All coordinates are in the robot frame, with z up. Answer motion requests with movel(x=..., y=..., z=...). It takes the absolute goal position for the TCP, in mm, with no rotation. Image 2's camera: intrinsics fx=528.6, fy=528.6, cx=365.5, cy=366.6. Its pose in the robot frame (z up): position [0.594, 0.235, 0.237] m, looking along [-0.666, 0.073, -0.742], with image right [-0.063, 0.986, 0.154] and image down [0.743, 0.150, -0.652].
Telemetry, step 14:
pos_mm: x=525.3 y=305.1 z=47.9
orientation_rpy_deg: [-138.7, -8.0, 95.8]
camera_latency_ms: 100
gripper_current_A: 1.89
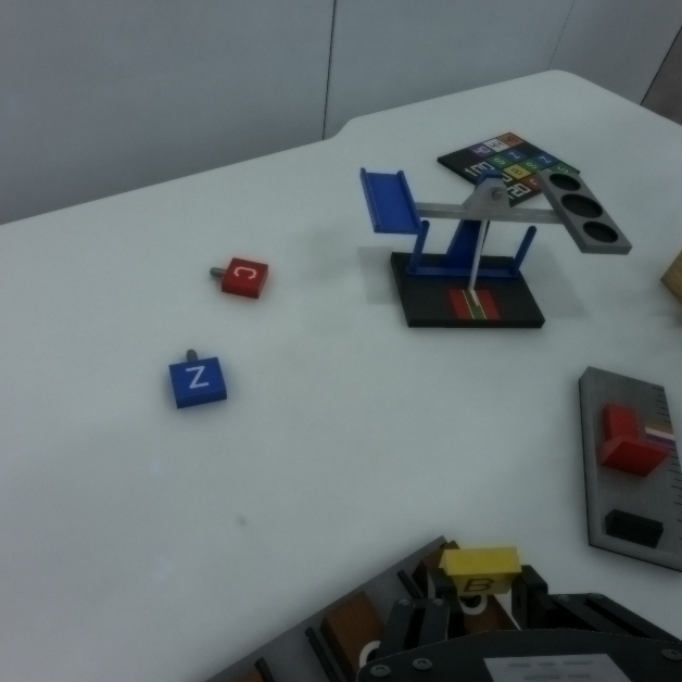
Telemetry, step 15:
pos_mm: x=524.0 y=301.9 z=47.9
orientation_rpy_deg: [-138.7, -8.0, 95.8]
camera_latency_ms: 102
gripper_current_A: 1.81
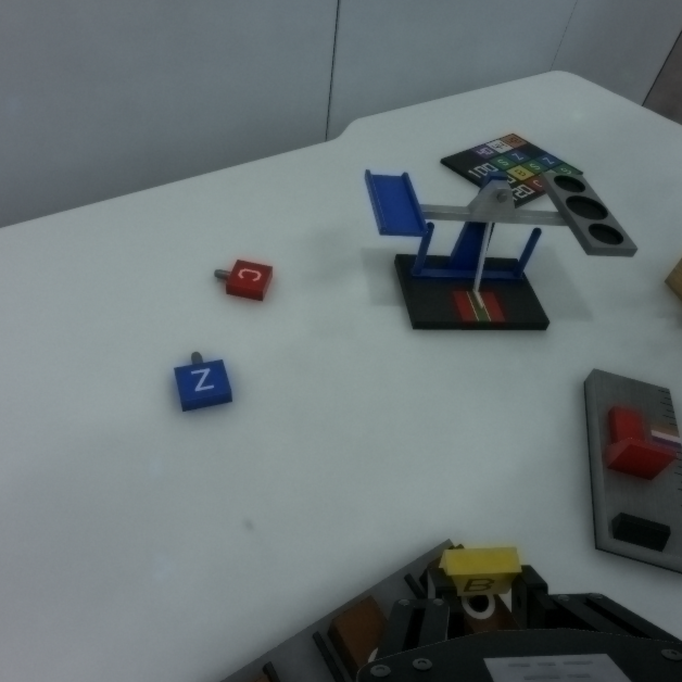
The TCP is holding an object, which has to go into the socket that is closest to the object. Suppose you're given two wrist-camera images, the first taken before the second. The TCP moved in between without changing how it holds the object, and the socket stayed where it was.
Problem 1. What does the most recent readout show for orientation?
[-138.7, -8.0, 95.8]

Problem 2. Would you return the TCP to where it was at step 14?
movel(x=525.3, y=305.1, z=47.9)
